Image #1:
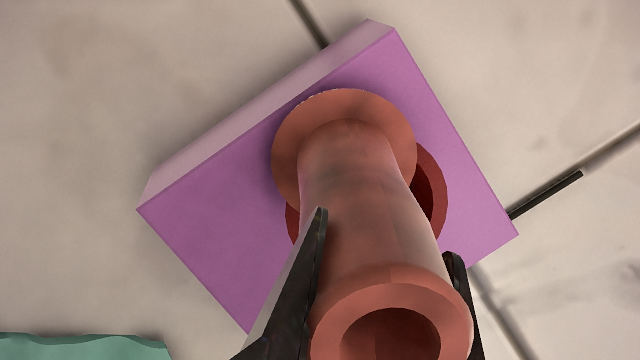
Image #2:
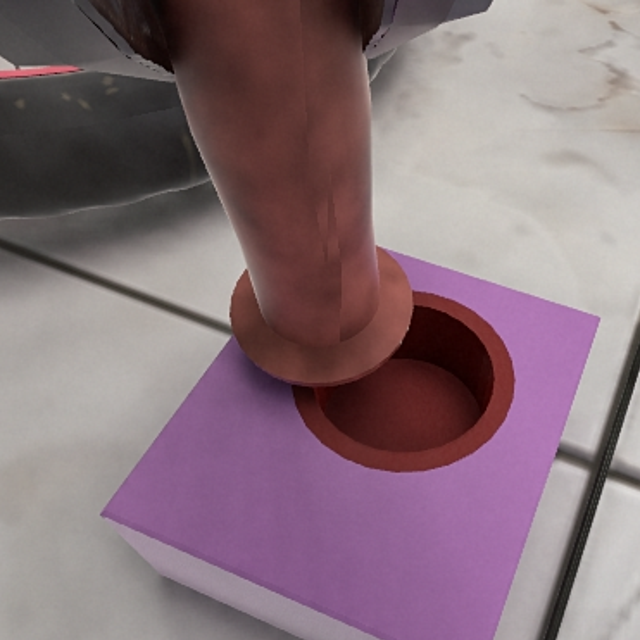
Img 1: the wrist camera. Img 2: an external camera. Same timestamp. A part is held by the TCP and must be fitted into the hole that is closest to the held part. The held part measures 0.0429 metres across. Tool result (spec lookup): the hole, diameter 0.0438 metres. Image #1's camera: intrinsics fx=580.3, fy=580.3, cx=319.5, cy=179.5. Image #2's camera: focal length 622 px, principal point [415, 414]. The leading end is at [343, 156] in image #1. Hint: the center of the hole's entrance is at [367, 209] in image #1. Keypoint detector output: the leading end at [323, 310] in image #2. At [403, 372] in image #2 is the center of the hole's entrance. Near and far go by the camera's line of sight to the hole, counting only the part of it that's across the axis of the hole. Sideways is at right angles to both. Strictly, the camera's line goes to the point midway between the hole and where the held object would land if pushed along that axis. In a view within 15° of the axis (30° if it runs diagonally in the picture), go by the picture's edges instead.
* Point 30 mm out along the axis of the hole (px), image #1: [389, 250]
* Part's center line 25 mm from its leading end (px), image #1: [351, 192]
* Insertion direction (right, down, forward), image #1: [-0.12, -0.33, 0.94]
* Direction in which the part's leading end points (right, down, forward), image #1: [-0.05, -0.40, 0.91]
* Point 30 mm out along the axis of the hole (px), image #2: [405, 285]
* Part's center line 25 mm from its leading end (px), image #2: [308, 238]
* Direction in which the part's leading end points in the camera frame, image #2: [-0.01, 0.44, 0.90]
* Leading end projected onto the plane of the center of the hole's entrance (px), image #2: [326, 332]
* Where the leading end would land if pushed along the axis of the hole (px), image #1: [339, 149]
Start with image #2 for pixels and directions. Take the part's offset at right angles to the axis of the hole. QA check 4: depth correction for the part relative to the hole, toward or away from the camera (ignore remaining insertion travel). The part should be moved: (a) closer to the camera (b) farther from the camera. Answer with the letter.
a
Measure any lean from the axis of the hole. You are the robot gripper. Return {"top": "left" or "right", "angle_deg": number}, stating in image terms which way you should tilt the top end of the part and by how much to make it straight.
{"top": "right", "angle_deg": 1.7}
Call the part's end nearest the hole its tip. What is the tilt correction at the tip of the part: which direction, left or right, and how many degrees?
Left, 1.7°
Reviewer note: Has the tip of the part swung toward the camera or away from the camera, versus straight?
The tip has swung 5.9° away from the camera.
